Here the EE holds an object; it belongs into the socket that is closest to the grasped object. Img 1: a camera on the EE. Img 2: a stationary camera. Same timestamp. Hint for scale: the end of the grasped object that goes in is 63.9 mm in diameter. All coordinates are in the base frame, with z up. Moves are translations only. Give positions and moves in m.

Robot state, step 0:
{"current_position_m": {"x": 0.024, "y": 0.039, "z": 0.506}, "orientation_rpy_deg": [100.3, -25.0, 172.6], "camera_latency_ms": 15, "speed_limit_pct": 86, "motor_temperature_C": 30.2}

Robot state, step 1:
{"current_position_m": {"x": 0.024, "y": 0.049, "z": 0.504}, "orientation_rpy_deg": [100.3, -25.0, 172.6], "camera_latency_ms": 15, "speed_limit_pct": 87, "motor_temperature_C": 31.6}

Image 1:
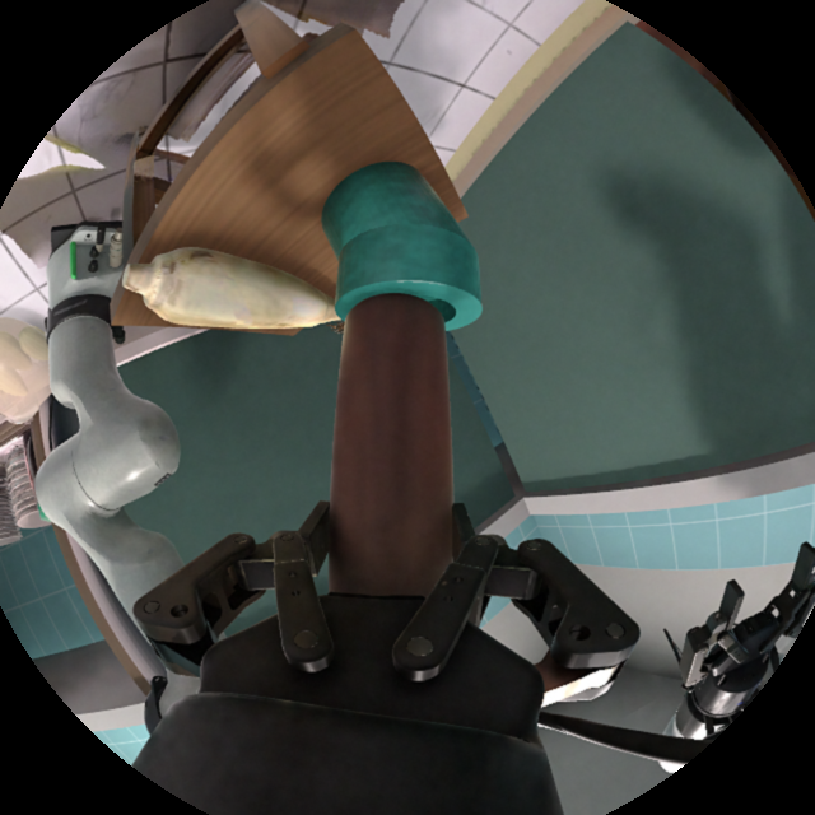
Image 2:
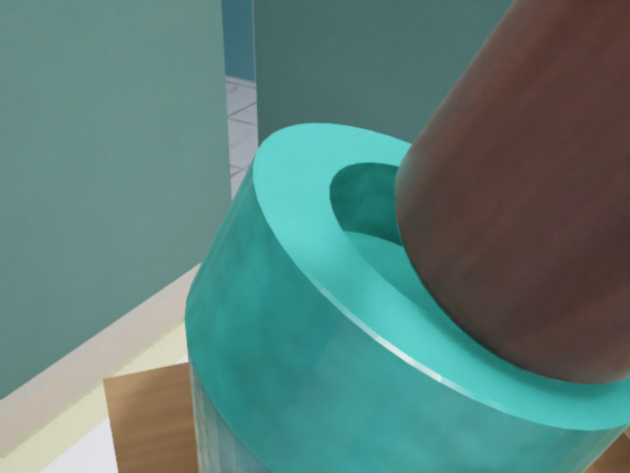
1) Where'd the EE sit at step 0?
{"x": 0.024, "y": 0.039, "z": 0.506}

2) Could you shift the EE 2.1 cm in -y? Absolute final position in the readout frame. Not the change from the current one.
{"x": 0.024, "y": 0.028, "z": 0.504}
